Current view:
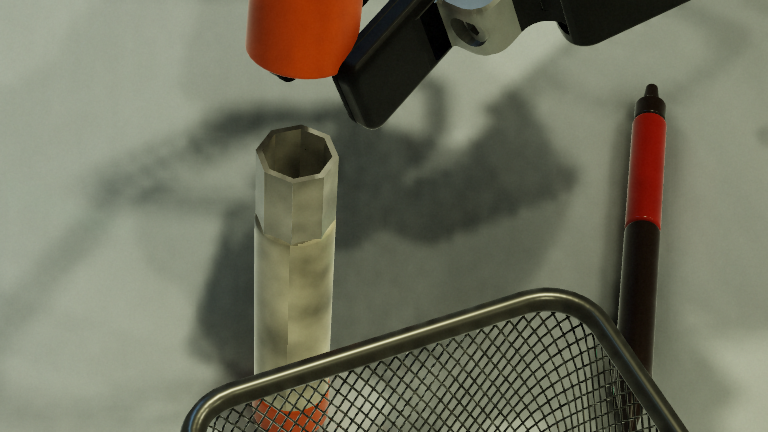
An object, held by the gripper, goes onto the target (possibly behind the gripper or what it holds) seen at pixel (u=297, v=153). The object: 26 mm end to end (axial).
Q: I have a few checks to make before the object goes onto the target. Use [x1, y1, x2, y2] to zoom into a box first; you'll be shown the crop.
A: [110, 0, 440, 330]
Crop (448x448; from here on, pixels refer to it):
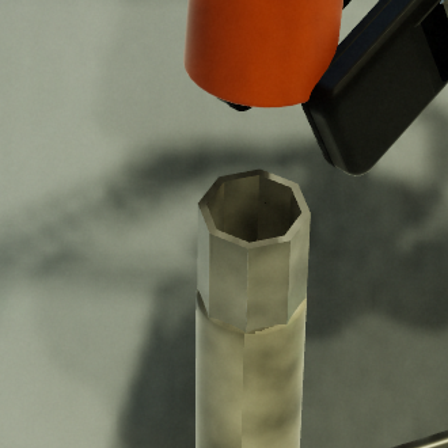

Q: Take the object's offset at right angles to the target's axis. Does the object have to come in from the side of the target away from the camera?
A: No

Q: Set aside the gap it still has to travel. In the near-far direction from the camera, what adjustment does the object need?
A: Move it farther from the camera.

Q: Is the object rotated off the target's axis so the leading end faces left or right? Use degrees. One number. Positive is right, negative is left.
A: -3

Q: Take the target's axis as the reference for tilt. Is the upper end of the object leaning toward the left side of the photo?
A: No

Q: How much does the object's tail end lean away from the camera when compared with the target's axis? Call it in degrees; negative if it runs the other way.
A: 12

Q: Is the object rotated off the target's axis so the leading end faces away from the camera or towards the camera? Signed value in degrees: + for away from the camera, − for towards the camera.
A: -12

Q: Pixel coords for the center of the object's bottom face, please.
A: (258, 70)

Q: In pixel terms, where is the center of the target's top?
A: (253, 207)

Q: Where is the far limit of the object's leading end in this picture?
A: (258, 31)

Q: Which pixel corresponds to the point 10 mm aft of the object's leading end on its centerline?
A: (264, 16)

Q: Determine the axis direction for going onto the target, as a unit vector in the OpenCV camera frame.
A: [-0.05, 0.67, 0.74]

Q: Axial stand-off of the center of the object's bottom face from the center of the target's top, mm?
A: 36.5 mm

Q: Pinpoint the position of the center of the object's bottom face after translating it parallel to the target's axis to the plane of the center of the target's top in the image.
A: (254, 227)

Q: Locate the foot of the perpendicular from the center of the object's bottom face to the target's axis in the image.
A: (258, 50)

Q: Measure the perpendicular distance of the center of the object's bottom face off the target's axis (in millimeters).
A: 4.8 mm
